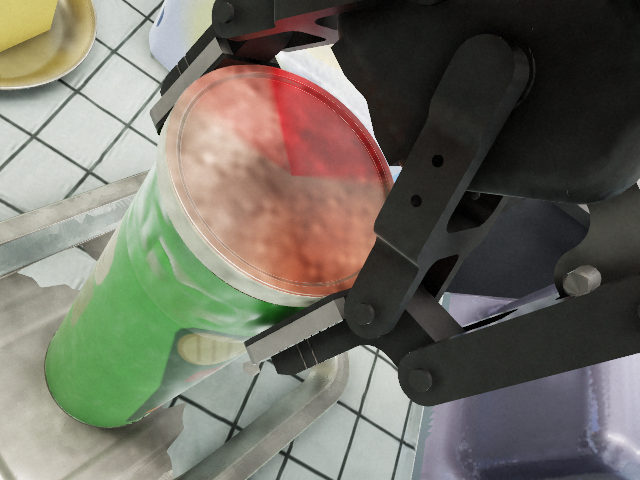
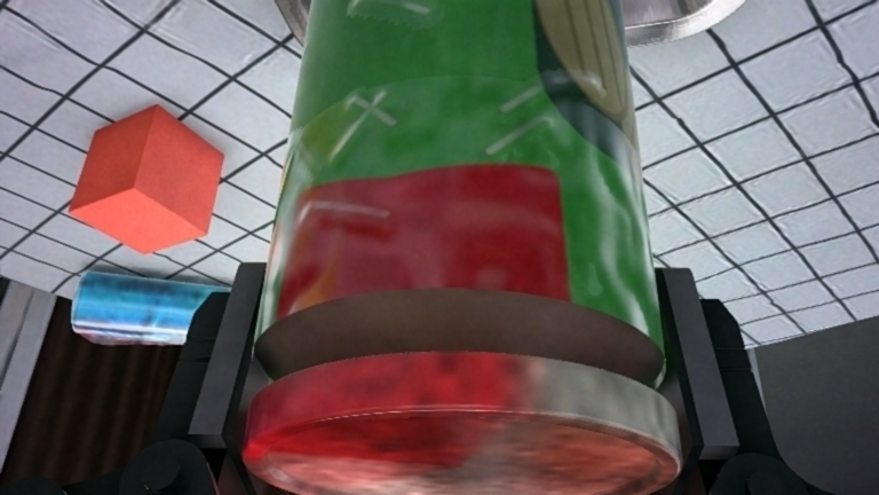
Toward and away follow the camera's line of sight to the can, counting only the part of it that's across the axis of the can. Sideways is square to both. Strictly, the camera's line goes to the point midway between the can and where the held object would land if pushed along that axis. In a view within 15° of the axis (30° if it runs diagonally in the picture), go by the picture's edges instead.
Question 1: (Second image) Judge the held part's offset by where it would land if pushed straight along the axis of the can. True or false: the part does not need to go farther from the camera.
True

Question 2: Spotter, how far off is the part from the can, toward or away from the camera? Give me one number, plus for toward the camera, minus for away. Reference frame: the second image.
-3.5 mm

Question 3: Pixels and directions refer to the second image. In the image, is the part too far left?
No

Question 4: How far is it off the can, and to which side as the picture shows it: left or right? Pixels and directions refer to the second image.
0.8 mm to the right

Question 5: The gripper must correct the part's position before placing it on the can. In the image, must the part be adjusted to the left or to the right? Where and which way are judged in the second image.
To the left
